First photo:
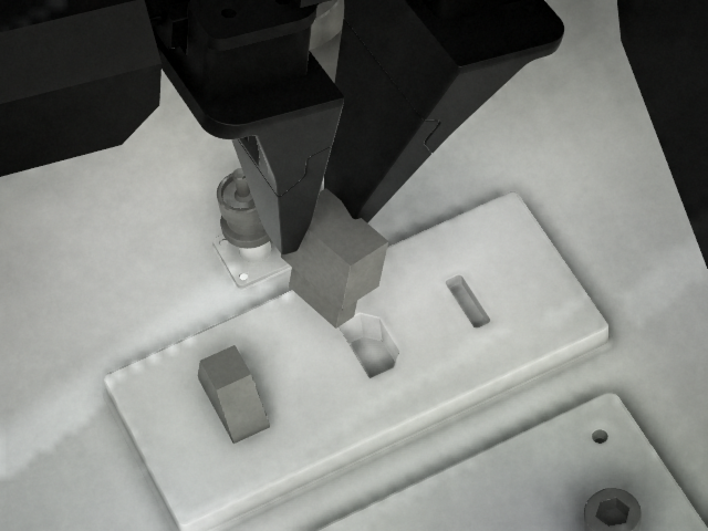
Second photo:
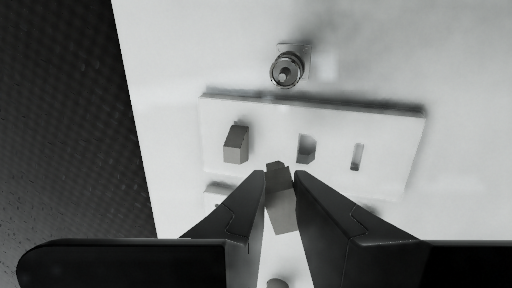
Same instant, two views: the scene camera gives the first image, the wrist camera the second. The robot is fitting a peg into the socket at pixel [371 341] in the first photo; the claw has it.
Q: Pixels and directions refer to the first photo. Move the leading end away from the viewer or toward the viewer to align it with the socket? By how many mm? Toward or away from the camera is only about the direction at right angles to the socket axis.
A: 5 mm away
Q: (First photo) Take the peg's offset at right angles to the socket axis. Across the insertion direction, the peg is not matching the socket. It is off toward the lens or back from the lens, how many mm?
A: Toward the lens, 5 mm.
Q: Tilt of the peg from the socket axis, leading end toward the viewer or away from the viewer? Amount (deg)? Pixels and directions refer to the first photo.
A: 4 degrees toward
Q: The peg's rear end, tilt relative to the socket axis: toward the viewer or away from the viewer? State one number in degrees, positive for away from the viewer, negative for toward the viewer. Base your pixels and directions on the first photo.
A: 4
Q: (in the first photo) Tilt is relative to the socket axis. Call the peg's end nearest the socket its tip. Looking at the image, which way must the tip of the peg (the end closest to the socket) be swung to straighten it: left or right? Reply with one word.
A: right
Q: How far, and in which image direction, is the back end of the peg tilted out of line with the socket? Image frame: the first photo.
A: 13° to the right
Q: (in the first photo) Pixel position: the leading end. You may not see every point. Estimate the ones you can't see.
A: (324, 299)
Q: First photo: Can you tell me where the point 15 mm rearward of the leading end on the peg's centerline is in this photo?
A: (332, 257)
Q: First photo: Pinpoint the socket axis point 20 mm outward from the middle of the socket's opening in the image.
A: (364, 295)
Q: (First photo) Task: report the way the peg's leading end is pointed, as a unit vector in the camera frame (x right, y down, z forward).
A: [-0.13, 0.66, 0.74]
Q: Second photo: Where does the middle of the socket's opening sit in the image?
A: (306, 149)
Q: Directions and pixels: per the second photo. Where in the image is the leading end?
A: (278, 175)
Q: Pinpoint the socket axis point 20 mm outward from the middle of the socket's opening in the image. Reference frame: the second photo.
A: (303, 168)
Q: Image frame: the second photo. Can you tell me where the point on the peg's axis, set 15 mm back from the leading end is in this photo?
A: (281, 195)
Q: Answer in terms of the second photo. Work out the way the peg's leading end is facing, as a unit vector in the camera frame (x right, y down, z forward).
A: [0.00, -0.45, 0.89]
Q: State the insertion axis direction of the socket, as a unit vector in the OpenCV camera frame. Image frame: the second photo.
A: [0.24, -0.43, 0.87]
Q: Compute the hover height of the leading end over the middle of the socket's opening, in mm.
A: 28
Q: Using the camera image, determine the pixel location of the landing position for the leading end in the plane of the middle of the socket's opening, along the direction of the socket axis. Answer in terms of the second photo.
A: (287, 149)
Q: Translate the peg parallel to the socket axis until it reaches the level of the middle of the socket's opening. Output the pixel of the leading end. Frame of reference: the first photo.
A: (335, 363)
